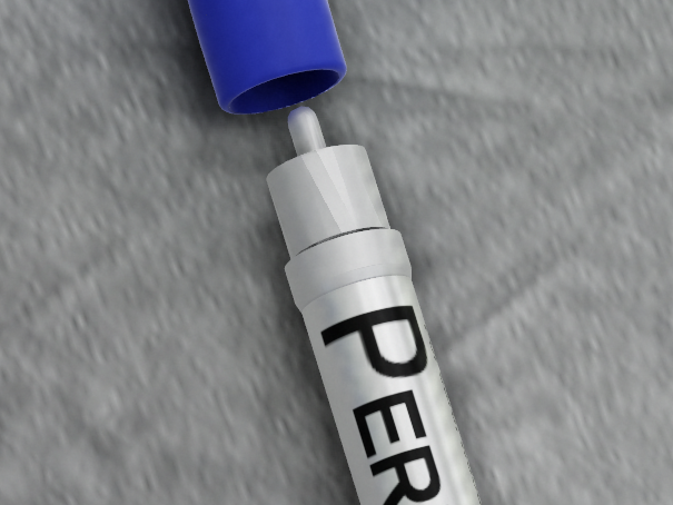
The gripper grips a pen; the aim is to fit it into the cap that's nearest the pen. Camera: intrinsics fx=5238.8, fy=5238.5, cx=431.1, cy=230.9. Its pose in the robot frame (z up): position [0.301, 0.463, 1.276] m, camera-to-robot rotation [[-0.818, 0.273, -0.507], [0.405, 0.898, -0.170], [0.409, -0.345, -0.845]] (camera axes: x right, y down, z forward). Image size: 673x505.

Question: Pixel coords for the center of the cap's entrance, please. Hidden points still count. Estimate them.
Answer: [284, 91]

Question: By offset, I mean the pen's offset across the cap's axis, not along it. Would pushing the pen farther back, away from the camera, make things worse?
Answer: No

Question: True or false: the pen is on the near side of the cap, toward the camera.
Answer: True

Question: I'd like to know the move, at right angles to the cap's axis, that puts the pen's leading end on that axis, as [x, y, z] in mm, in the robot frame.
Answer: [0.4, -0.1, -1.6]

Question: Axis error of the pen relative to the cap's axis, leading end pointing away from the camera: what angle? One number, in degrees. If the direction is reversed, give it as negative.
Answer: 1

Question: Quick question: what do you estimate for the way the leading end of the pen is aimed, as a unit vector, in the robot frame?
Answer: [-0.14, -0.99, -0.01]

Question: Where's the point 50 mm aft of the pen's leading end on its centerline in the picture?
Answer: [415, 483]

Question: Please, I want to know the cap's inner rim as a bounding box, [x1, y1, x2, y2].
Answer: [229, 69, 339, 113]

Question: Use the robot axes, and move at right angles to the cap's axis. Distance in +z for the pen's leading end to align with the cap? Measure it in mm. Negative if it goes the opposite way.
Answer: -2

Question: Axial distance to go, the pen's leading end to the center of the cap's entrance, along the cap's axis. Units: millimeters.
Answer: 3 mm

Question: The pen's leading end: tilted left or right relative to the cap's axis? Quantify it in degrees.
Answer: 0 deg

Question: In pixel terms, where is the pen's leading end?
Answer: [298, 107]
